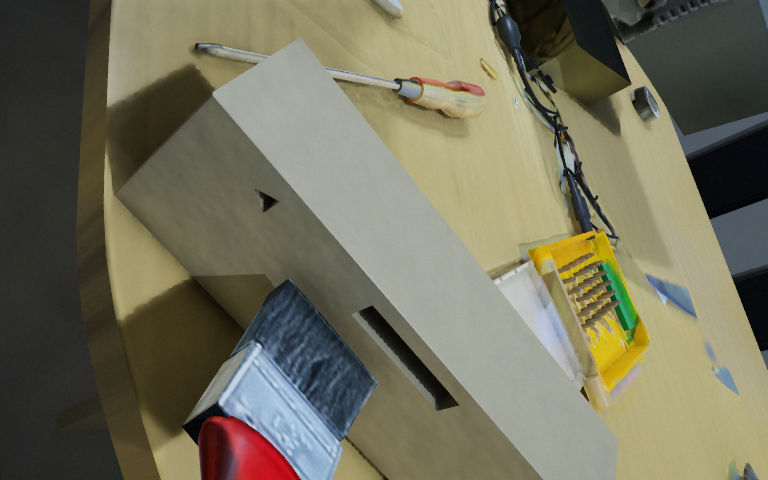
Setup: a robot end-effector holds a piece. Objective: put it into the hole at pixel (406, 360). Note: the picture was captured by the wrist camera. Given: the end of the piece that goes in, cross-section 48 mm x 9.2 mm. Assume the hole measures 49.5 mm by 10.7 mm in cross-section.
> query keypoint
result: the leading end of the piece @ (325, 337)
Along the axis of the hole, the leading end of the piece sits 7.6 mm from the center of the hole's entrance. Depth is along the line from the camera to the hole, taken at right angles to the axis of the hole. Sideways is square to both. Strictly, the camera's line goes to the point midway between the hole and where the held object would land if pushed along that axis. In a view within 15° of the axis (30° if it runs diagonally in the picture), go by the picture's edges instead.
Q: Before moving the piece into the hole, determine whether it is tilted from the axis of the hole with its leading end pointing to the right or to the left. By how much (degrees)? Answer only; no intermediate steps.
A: 5° left
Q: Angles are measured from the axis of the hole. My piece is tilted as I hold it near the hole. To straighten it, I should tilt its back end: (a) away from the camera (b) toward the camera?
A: a
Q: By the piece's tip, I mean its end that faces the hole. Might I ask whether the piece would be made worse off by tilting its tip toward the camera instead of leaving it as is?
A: No
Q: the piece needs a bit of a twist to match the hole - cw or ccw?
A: cw
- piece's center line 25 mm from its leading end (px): (306, 374)
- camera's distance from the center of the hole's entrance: 20.8 cm
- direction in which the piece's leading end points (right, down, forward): [0.13, -0.29, 0.95]
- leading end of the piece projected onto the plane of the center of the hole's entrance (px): (334, 322)
